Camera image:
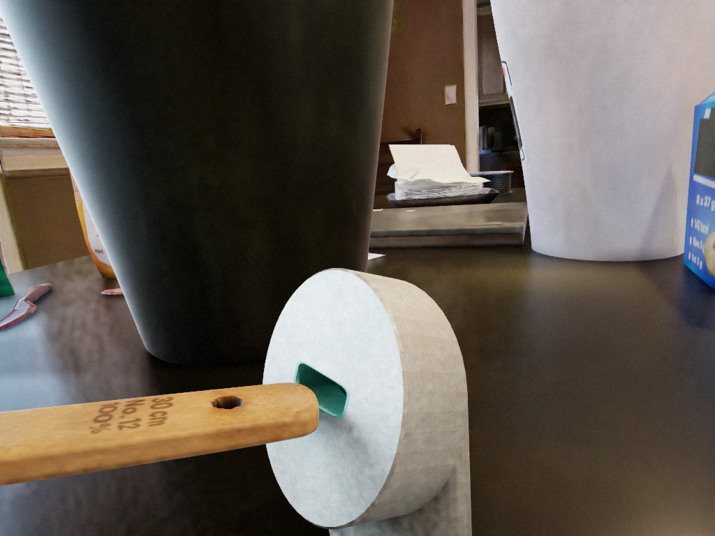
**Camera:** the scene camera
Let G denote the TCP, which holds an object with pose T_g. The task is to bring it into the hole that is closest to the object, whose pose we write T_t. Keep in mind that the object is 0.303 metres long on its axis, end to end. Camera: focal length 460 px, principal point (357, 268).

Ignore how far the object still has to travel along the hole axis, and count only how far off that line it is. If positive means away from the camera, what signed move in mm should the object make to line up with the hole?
+0.9 mm
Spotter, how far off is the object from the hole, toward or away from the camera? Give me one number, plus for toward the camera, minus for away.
+0.9 mm
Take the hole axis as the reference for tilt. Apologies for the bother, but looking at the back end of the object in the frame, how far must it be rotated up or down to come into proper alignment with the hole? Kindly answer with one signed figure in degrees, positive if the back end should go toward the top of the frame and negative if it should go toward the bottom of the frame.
+6°
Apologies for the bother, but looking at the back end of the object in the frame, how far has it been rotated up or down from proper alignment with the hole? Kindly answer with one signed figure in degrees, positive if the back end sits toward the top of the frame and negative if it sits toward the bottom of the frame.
-6°
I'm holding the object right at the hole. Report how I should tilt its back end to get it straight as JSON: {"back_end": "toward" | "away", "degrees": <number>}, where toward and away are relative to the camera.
{"back_end": "toward", "degrees": 18}
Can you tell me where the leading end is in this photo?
(313, 405)
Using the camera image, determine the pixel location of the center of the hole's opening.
(318, 389)
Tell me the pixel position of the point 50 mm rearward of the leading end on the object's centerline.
(75, 434)
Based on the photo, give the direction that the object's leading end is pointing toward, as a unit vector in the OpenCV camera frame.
[0.93, -0.01, 0.36]
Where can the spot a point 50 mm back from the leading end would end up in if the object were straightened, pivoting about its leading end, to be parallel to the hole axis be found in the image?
(76, 410)
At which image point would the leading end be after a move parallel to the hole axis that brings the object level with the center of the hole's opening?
(320, 405)
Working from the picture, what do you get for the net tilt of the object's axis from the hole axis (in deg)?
19 degrees
